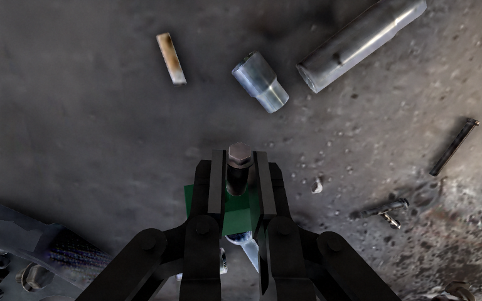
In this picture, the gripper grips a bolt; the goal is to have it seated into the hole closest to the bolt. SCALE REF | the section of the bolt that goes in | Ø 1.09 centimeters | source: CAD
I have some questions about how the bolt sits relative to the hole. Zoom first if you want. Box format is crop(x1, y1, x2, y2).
crop(170, 130, 280, 240)
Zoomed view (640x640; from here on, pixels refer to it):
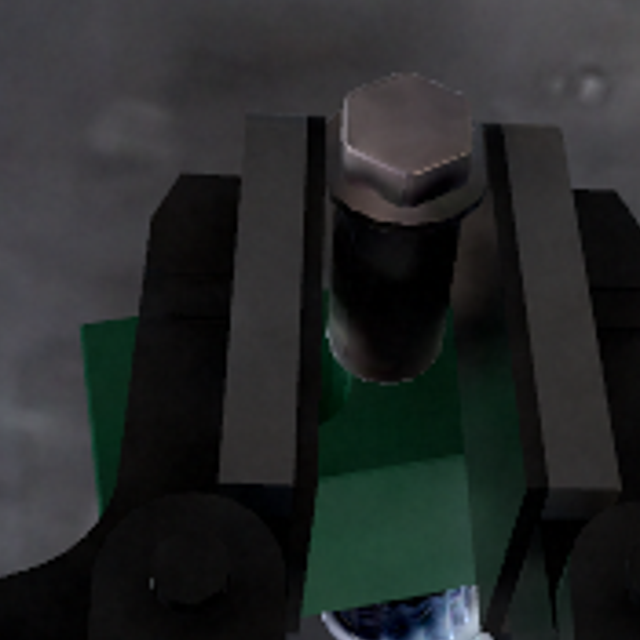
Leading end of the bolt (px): [385, 336]
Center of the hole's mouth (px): [289, 377]
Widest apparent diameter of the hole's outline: 126 px
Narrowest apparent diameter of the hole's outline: 107 px
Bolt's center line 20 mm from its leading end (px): [400, 201]
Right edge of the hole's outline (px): [352, 381]
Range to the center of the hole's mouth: 16.0 cm
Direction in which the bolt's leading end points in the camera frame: [-0.08, 0.68, 0.73]
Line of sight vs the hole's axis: 31°
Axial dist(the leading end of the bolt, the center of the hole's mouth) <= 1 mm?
No
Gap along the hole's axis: 13.9 mm
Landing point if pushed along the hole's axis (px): [376, 409]
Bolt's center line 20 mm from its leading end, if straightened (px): [399, 211]
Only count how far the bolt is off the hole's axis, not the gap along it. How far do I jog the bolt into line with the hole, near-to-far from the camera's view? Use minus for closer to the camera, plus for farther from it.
+3.1 mm
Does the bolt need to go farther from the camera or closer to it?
Farther from the camera, by 3.1 mm.
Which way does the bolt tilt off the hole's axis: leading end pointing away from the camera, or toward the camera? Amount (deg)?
3° toward
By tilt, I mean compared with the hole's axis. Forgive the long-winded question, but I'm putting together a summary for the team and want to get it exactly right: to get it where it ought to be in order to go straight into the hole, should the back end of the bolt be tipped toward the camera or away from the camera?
Toward
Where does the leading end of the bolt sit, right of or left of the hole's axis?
Right
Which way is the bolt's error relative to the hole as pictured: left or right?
Right
